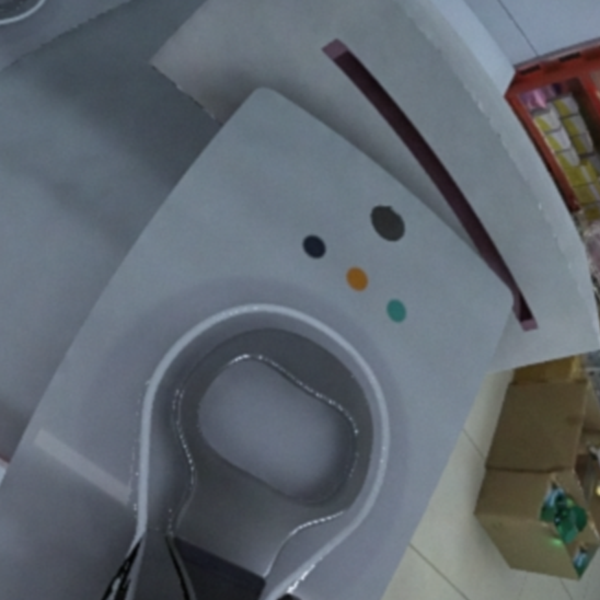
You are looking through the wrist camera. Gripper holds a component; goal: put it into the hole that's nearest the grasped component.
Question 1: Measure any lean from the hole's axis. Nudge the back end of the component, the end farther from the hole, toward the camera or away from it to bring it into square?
Toward the camera
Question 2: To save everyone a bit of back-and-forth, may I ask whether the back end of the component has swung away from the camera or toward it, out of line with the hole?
Away
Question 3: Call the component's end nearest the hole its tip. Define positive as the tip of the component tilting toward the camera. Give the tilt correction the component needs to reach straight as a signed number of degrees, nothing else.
-20
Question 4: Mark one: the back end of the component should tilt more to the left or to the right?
right
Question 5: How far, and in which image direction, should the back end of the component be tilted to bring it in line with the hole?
9° to the right
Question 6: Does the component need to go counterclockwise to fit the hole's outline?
No
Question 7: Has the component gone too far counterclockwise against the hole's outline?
Yes
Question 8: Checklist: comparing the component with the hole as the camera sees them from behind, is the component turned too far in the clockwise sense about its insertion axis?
No
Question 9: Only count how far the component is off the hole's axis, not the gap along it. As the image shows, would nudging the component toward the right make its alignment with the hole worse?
No
